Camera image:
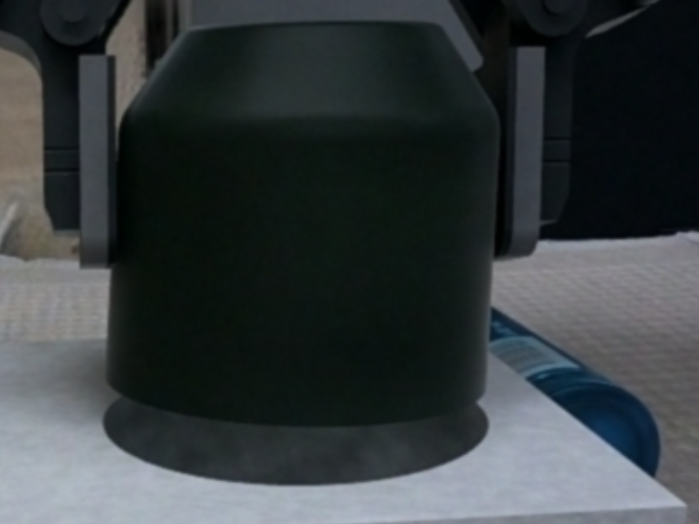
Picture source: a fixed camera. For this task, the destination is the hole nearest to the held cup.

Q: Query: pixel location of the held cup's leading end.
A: [290, 375]
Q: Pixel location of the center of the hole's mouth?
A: [290, 414]
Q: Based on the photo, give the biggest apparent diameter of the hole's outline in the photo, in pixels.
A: 385 px
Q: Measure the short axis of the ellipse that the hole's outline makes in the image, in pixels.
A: 123 px
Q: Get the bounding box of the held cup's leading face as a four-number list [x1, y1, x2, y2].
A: [104, 336, 486, 427]
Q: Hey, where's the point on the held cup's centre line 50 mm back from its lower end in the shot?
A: [304, 119]
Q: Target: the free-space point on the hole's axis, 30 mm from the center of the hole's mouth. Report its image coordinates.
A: [292, 270]
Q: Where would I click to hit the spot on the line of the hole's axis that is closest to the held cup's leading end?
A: [290, 377]
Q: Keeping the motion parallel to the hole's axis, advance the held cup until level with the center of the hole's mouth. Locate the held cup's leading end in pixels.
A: [289, 412]
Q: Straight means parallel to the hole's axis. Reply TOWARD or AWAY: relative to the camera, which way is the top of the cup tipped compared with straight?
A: AWAY
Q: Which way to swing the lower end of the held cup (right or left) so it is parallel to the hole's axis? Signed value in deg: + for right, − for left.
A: 2
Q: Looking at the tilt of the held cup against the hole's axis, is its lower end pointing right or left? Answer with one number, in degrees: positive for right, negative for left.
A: -2
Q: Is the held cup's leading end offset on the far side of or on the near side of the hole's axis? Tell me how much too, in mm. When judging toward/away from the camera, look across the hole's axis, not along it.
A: Far side, 1.5 mm
